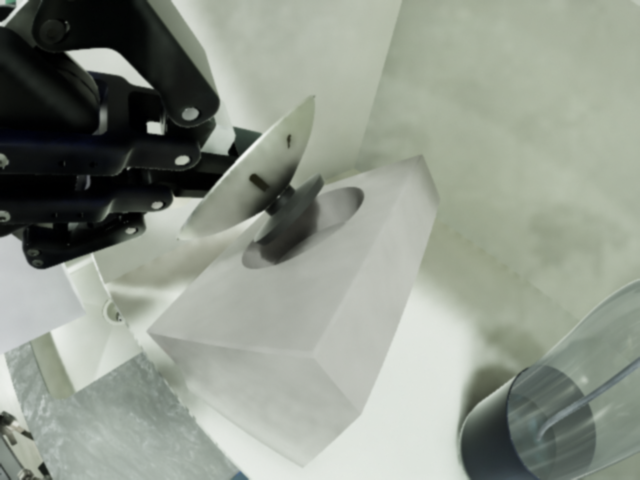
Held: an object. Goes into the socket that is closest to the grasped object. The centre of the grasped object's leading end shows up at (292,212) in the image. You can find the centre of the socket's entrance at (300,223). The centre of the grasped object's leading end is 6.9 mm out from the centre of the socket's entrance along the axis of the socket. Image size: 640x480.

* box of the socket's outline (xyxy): [241, 186, 363, 268]
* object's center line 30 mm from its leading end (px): (242,165)
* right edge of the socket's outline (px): (359,188)
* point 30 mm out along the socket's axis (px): (266,166)
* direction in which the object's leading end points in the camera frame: [0.70, 0.66, 0.27]
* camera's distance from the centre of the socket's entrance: 14.5 cm
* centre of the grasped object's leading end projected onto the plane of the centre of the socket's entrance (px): (300,224)
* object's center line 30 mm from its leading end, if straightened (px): (257,153)
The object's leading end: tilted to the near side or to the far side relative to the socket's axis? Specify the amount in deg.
near side, 6 degrees
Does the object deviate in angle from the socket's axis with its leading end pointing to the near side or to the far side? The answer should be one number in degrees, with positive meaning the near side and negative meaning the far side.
6
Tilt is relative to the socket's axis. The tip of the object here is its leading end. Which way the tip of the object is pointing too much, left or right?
It points too much to the right.
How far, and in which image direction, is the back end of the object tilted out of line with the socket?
15° to the left
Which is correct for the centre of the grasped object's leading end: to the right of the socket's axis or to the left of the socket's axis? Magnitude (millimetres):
0 mm
